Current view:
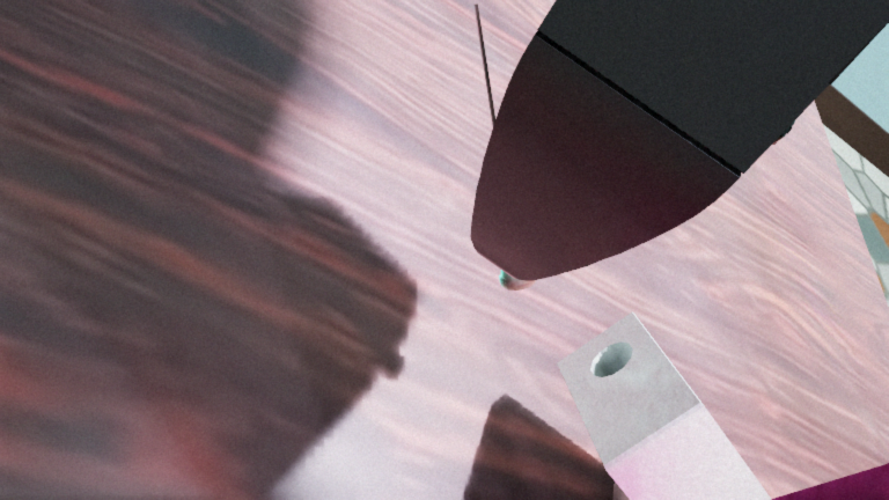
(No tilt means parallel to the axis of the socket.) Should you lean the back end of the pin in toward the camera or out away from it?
away
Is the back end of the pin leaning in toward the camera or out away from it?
toward
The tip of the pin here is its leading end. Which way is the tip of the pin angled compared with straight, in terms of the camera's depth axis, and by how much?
Away from the camera, 10°
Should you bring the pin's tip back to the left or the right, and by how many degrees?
The right, 25°
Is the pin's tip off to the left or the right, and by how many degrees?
The left, 25°
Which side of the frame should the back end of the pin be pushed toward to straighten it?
Left
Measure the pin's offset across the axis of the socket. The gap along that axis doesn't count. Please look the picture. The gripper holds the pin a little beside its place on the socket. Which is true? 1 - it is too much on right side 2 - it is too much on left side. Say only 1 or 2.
2
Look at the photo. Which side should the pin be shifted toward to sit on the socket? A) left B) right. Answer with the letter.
B
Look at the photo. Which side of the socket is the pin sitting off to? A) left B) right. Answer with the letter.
A
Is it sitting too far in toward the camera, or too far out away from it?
Too far out away from it
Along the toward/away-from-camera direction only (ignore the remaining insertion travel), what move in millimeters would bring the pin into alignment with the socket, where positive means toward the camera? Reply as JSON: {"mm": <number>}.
{"mm": 3}
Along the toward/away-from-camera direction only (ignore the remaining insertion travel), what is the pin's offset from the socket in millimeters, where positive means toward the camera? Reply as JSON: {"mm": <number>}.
{"mm": -3}
